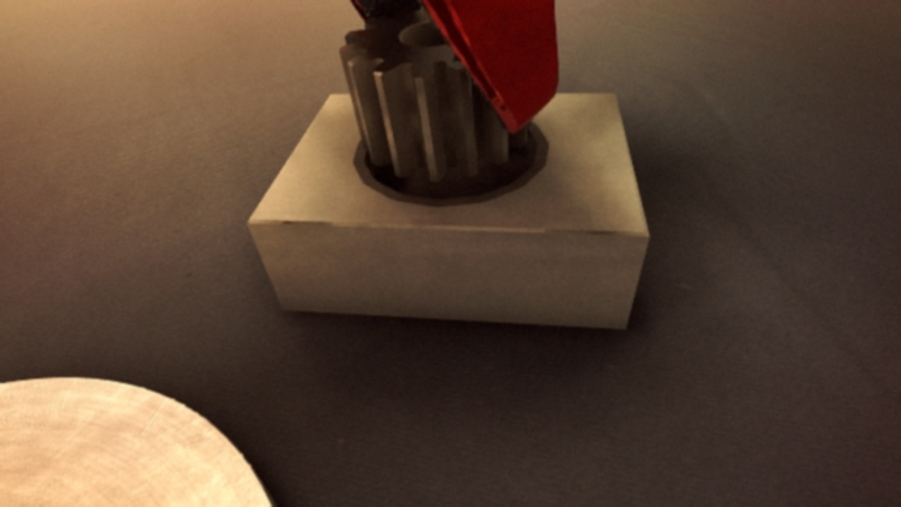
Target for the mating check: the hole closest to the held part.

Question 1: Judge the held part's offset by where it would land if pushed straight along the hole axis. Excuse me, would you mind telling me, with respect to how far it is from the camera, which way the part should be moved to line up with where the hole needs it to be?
Nearer the camera
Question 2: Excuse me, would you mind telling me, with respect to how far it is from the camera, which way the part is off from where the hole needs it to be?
Too far from the camera
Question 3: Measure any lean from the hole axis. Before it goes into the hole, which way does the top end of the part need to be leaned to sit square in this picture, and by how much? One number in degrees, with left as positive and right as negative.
-3°
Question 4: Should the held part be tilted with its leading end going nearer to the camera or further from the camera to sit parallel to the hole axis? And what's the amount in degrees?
1° nearer
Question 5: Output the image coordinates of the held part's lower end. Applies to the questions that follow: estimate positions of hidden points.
(446, 132)
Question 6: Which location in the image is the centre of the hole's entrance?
(450, 147)
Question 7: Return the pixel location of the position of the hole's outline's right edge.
(536, 141)
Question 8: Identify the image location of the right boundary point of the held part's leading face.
(529, 123)
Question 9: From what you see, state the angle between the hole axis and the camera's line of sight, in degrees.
59
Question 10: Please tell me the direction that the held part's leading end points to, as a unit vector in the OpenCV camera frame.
[0.10, 0.72, 0.69]
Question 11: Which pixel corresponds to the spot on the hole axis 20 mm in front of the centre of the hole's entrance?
(445, 71)
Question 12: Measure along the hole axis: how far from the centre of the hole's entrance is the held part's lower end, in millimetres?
3.4 mm
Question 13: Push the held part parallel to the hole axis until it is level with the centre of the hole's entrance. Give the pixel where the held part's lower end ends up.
(447, 144)
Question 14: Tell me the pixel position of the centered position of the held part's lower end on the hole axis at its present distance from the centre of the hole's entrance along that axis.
(449, 136)
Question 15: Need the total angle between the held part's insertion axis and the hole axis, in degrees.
3
